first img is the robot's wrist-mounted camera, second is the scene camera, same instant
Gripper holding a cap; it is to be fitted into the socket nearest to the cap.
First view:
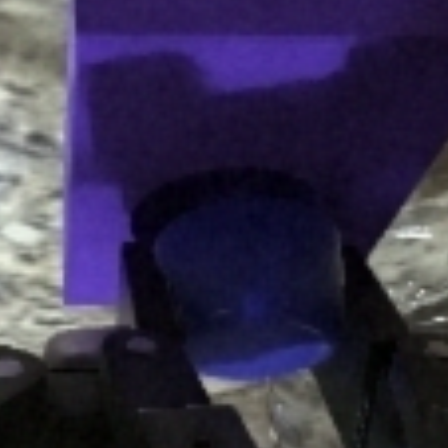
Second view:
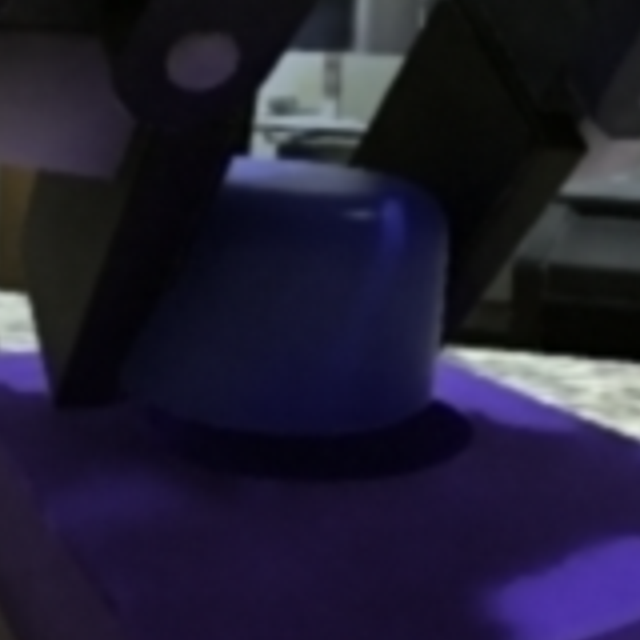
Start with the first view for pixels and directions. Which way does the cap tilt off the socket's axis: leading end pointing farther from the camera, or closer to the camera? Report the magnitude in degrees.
farther, 3.4°
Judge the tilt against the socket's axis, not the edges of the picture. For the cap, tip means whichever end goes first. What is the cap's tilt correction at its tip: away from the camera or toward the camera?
The tip needs 3.4° toward the camera.
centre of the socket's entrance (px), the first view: (224, 219)
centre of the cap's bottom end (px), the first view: (245, 246)
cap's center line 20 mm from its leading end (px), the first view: (252, 352)
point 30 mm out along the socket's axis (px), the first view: (239, 383)
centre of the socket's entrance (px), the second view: (307, 422)
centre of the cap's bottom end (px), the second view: (273, 378)
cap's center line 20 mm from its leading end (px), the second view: (290, 174)
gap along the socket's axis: 4.6 mm
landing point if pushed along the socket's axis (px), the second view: (272, 423)
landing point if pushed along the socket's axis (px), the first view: (242, 222)
